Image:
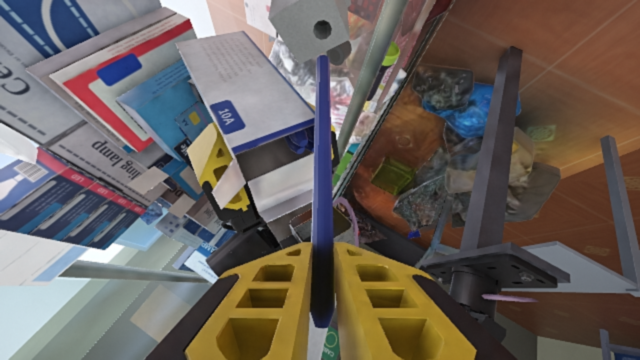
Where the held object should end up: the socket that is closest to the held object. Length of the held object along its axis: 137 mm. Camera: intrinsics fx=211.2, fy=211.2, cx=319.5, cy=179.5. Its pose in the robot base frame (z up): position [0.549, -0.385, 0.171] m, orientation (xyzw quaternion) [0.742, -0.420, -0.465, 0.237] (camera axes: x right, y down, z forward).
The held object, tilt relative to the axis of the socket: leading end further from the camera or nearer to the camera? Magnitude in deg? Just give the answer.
nearer, 6.6°

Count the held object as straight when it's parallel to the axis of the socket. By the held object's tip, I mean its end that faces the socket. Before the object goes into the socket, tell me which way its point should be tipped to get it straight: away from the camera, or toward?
Away

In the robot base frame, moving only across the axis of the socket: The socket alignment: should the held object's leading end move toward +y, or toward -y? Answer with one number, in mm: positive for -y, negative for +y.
-1.8

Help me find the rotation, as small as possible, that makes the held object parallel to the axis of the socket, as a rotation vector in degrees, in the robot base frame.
[-2, 6, 3]

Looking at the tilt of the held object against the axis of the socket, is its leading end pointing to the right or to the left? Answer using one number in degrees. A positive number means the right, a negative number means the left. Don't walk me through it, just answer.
-0.1

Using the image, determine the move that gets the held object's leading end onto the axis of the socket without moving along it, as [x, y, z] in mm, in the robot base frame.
[7.2, 1.8, 1.0]

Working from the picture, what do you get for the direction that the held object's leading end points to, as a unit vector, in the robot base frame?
[0.11, 0.51, -0.85]

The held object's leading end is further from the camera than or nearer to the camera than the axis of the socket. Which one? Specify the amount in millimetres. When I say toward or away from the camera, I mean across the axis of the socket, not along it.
further, 7.5 mm
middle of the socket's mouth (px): (322, 30)
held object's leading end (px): (323, 60)
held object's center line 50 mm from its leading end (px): (322, 134)
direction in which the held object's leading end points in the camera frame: [0.01, -0.95, 0.31]
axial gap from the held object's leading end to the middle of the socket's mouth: 16.6 mm
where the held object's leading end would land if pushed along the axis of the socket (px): (323, 42)
